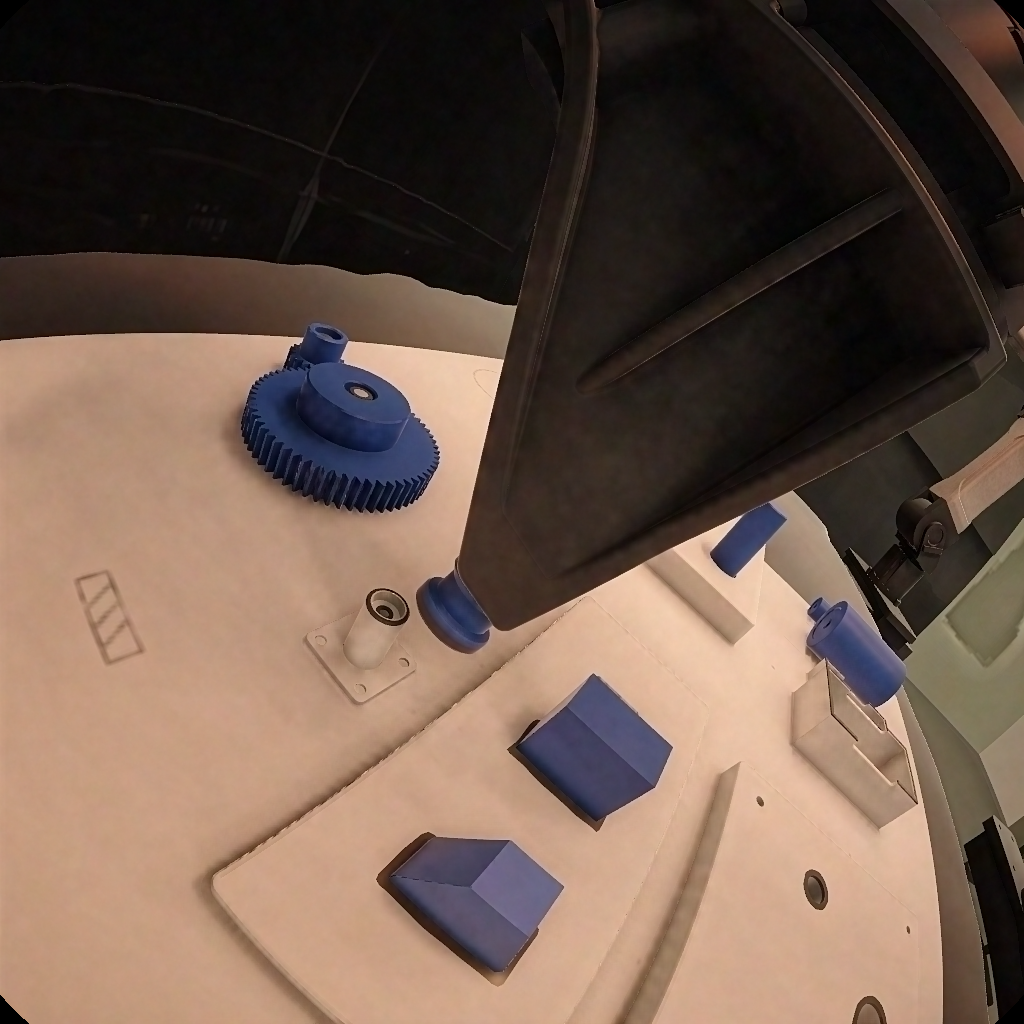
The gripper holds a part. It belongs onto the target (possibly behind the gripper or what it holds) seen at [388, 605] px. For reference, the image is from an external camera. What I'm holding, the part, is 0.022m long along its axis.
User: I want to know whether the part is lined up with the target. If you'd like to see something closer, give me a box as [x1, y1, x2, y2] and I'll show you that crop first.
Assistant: [320, 510, 540, 730]
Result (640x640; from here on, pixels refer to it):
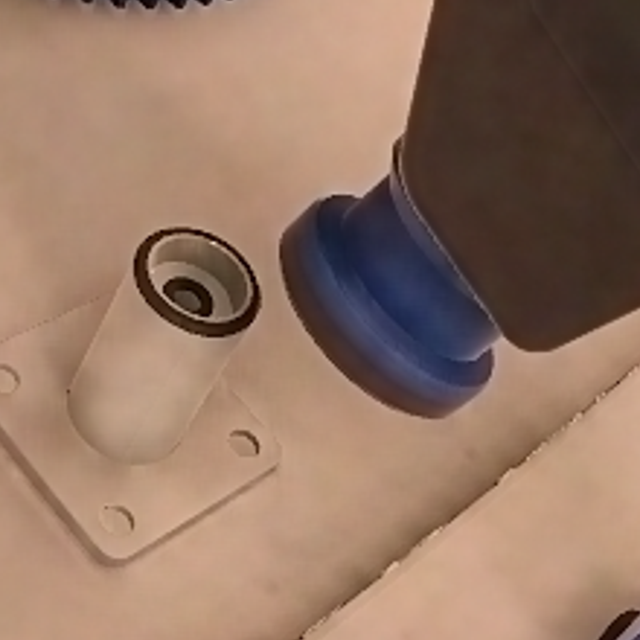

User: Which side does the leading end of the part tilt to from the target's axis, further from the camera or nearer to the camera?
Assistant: Nearer

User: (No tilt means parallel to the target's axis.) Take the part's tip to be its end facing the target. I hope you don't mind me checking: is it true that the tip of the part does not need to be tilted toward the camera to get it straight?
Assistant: Yes

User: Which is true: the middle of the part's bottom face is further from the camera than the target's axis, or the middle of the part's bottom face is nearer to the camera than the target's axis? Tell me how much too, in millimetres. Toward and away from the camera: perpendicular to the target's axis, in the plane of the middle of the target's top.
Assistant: 0.9 mm nearer

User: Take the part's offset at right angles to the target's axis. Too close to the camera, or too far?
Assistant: Too close.

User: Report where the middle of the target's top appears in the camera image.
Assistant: (200,276)

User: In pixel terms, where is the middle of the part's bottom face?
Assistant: (368,322)

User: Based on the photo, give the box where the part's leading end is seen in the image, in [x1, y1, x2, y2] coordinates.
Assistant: [273, 224, 457, 424]

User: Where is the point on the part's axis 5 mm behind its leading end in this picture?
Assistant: (427,270)

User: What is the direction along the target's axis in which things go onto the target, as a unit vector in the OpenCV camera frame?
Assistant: [-0.50, 0.73, 0.46]

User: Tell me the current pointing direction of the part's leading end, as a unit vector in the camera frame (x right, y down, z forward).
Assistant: [-0.72, 0.67, 0.19]

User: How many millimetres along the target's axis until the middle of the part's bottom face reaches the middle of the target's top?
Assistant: 5.2 mm
